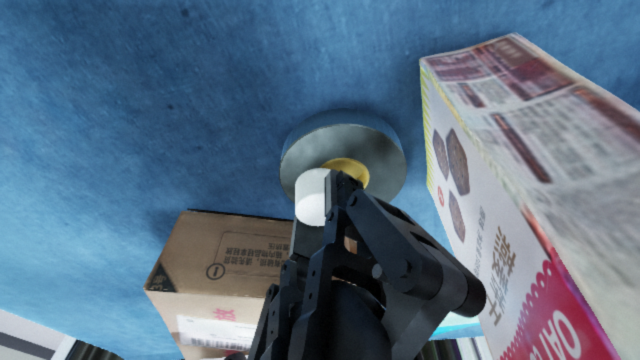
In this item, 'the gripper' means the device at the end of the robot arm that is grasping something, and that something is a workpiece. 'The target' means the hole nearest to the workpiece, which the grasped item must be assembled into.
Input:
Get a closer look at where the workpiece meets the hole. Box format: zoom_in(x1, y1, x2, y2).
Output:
zoom_in(220, 90, 400, 270)
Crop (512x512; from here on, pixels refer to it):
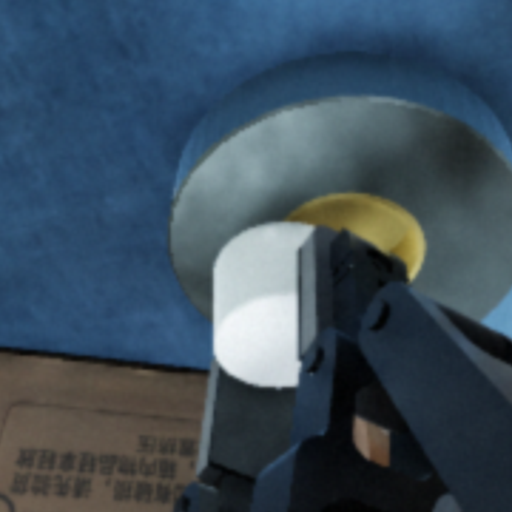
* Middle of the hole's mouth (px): (347, 253)
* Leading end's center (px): (278, 267)
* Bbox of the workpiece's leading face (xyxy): [214, 220, 342, 310]
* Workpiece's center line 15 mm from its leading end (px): (285, 315)
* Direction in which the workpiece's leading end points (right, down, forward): [-0.11, -0.71, 0.69]
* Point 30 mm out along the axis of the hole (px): (353, 348)
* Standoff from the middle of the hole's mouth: 5 mm
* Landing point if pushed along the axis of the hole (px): (279, 254)
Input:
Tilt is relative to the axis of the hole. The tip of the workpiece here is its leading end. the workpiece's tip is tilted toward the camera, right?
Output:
yes
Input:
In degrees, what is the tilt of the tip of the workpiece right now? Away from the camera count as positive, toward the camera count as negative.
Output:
-3°
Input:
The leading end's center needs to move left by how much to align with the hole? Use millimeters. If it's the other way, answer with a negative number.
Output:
-17
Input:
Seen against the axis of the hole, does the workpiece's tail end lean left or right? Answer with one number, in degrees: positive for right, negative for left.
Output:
7
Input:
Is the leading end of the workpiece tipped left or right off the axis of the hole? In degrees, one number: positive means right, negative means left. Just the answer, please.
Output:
-7
